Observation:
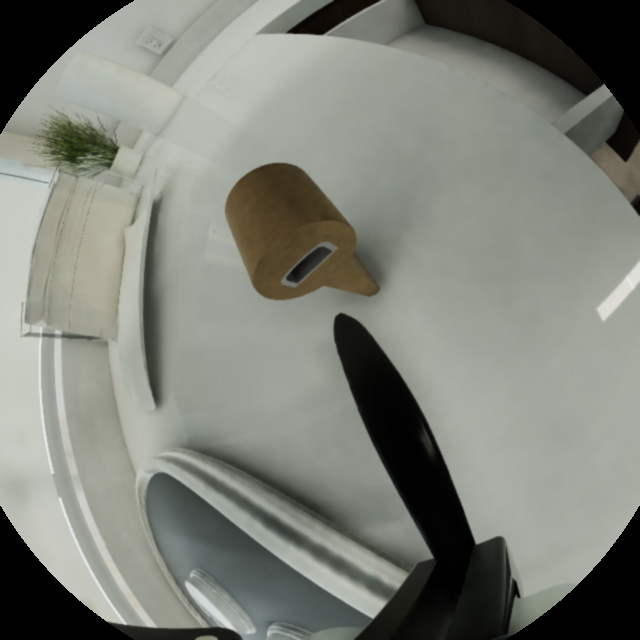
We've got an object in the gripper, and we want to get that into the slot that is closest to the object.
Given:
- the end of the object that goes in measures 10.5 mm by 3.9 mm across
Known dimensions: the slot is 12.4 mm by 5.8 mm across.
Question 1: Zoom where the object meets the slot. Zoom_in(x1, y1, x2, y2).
zoom_in(230, 230, 470, 470)
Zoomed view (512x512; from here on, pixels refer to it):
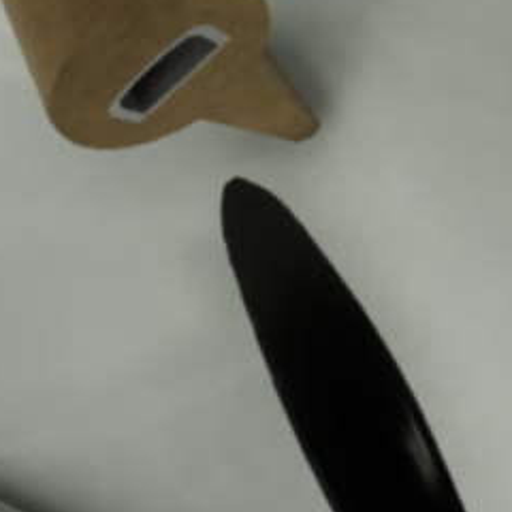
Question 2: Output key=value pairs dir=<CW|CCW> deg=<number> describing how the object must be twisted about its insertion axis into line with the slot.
dir=CCW deg=17
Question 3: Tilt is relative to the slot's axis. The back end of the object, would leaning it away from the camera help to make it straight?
Yes
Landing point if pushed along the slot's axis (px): x=186, y=103
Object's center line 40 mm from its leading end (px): x=400, y=498
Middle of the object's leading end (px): x=232, y=181
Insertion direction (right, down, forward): [-0.45, -0.82, 0.36]
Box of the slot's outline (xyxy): [120, 35, 219, 113]
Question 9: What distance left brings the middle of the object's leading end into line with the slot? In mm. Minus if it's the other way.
0
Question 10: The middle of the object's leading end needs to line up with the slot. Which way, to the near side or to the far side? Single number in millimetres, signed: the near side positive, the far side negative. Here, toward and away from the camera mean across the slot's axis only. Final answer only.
+8
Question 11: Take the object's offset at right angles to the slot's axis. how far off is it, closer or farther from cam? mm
farther, 8 mm
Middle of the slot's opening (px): x=165, y=74
